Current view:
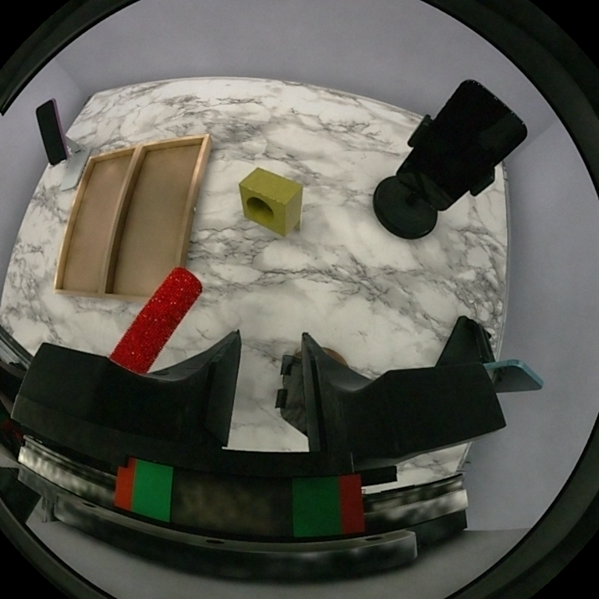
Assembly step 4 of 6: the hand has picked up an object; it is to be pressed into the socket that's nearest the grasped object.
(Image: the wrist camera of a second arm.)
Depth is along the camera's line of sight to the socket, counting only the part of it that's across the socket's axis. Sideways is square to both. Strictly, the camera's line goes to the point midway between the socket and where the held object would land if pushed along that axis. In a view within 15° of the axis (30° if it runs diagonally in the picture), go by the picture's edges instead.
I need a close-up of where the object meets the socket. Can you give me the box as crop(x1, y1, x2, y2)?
crop(80, 150, 330, 400)
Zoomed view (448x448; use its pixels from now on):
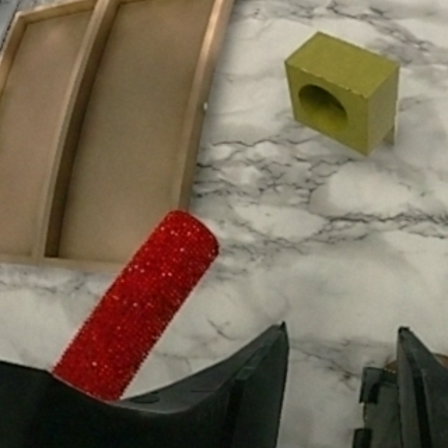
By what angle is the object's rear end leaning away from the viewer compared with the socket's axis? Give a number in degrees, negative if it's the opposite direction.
-10.4
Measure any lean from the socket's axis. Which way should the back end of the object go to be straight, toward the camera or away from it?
Away from the camera, by 10.4°.
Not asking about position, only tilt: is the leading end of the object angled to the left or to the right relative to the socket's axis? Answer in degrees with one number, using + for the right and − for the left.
-1.0
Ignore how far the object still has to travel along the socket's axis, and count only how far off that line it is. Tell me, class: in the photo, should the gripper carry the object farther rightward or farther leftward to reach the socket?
It should carry it farther rightward.
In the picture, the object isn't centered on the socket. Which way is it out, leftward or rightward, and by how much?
Leftward, 8.9 mm
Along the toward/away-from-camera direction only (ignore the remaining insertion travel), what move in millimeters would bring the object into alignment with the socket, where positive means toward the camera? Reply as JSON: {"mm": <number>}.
{"mm": 11.6}
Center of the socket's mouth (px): (322, 108)
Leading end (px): (195, 230)
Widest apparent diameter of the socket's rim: 61 px
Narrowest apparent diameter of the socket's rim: 32 px
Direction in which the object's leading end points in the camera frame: [0.41, -0.76, 0.50]
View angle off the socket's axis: 58.9 degrees
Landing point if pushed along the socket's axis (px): (307, 106)
